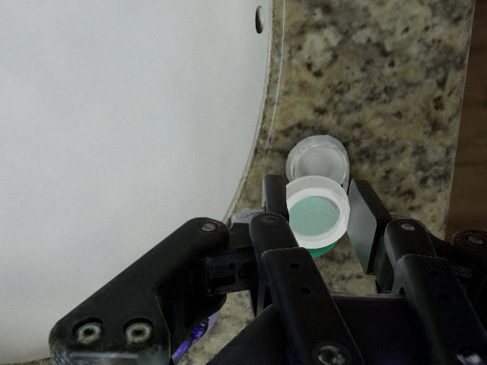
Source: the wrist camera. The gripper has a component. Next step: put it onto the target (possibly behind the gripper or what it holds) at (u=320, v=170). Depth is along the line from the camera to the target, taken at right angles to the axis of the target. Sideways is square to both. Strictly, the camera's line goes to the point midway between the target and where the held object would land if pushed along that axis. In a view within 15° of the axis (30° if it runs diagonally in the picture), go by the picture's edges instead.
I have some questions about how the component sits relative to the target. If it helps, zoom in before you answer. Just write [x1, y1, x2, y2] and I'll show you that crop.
[220, 120, 400, 300]
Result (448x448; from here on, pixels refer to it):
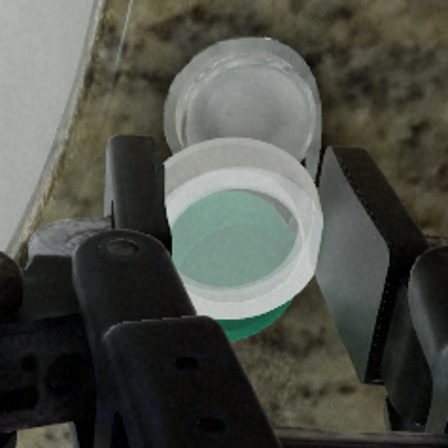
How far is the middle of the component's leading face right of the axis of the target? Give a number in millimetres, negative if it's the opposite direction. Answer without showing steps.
-12.5
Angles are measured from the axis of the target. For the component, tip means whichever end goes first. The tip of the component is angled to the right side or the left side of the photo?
It is angled to the right side.
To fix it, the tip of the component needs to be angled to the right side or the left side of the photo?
It needs to be angled to the left side.
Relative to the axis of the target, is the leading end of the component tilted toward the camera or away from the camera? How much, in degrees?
Toward, 2°
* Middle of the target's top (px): (249, 124)
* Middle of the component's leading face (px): (226, 219)
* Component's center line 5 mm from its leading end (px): (230, 234)
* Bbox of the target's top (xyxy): [180, 58, 316, 187]
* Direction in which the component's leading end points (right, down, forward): [0.01, -0.46, 0.89]
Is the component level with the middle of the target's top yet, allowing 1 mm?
No
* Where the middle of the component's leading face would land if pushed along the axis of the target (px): (192, 155)
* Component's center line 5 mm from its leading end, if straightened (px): (233, 232)
